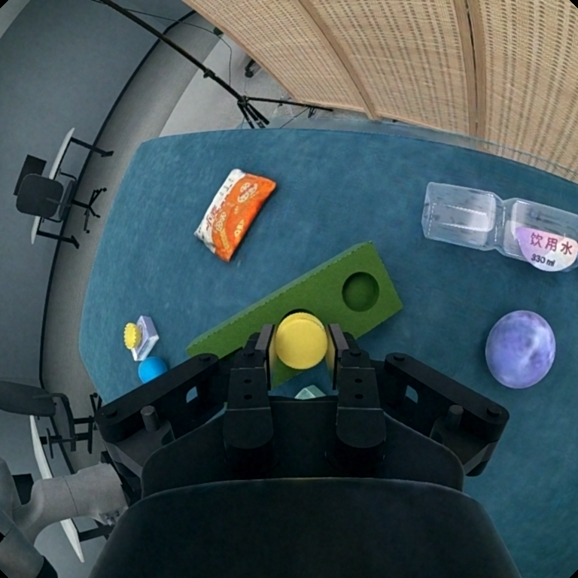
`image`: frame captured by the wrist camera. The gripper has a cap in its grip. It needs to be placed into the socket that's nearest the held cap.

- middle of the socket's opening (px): [299, 329]
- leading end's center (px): [301, 336]
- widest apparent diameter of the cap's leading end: 49 px
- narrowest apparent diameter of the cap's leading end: 47 px
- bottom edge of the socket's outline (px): [299, 349]
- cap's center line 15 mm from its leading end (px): [301, 342]
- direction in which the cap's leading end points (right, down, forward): [0.04, -0.07, 1.00]
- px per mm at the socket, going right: 1.3
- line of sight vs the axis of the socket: 15 deg
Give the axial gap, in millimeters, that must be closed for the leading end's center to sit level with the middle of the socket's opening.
Can't tell exactly at this size: about 16 to 38 mm. A closer look would help.
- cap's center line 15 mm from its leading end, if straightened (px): [305, 342]
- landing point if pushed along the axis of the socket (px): [294, 325]
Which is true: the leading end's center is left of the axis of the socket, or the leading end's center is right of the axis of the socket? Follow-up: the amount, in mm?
left, 4.3 mm
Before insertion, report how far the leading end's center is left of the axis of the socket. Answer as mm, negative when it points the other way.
4.3
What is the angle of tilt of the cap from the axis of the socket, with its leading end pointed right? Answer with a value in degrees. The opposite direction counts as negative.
8
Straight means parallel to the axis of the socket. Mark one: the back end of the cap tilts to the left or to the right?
left
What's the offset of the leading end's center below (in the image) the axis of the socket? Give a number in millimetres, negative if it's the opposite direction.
-3.3
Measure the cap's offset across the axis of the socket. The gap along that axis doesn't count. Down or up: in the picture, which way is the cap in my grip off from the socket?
up
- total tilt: 8 deg
